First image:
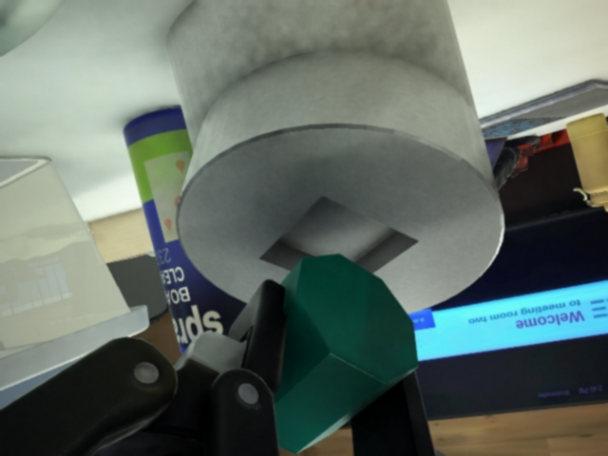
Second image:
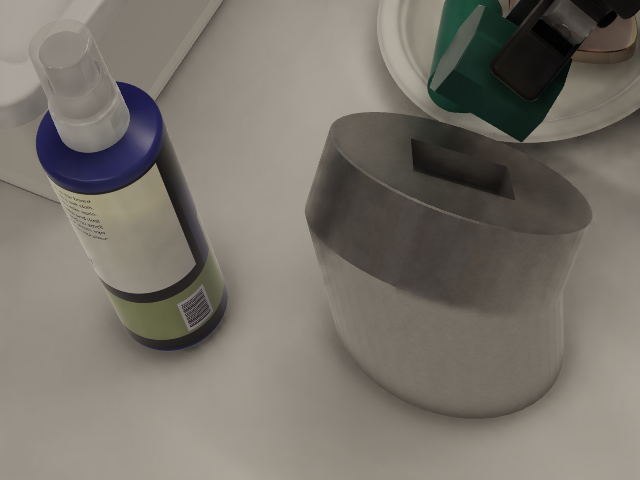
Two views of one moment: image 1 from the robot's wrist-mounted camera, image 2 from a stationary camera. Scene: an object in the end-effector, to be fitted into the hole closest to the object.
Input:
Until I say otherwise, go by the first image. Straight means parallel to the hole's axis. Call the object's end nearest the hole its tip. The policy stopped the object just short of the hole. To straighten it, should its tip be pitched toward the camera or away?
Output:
Its tip should be pitched toward the camera.
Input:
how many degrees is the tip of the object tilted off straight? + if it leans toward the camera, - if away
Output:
-18°
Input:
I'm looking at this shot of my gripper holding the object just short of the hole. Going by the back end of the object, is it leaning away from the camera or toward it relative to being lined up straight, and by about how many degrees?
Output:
Toward the camera, 18°
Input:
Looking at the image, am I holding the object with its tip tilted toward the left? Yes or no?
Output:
No
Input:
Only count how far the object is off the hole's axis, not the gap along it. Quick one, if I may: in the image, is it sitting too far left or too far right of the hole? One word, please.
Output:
left
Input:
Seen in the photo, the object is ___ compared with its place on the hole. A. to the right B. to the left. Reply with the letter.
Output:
B
